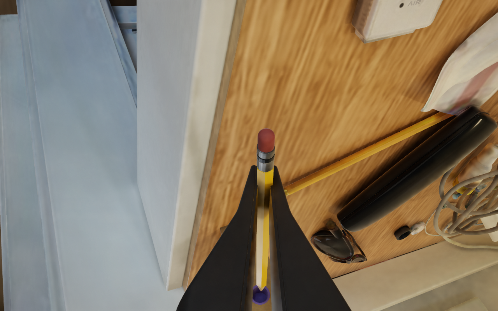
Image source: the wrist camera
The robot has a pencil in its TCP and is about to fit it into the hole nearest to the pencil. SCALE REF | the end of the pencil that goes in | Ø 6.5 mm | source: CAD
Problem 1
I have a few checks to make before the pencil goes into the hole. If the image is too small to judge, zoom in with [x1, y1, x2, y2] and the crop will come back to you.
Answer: [230, 211, 330, 311]
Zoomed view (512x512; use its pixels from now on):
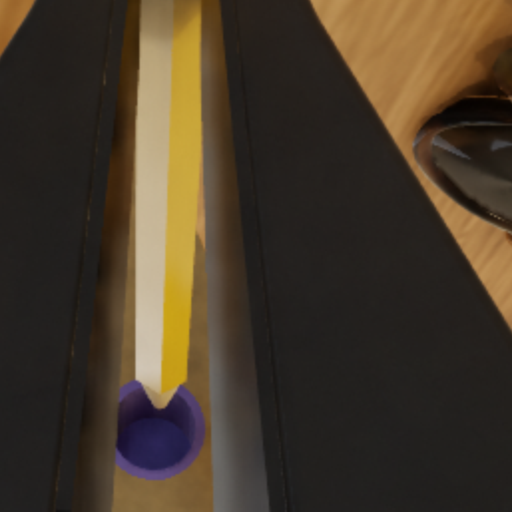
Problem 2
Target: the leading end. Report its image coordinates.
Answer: (159, 401)
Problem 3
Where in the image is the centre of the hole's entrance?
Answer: (153, 427)
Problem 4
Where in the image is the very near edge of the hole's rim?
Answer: (152, 470)
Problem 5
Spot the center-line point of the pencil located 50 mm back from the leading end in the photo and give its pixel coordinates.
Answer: (164, 268)
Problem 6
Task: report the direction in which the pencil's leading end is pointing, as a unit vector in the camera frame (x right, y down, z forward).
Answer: [0.01, 0.58, 0.81]
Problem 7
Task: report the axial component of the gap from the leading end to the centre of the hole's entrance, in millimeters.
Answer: 18.0 mm
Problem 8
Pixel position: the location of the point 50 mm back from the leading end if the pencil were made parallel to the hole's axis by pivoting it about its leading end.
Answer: (163, 256)
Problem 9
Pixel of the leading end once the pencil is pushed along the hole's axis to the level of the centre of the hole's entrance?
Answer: (158, 443)
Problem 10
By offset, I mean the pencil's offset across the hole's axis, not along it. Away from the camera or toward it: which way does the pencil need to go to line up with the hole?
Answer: away
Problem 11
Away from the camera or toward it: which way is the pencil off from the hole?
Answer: toward
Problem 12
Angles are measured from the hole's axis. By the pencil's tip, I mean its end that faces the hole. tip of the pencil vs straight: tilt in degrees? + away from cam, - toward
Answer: +2°
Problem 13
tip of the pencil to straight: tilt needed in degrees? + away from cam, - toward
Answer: -2°
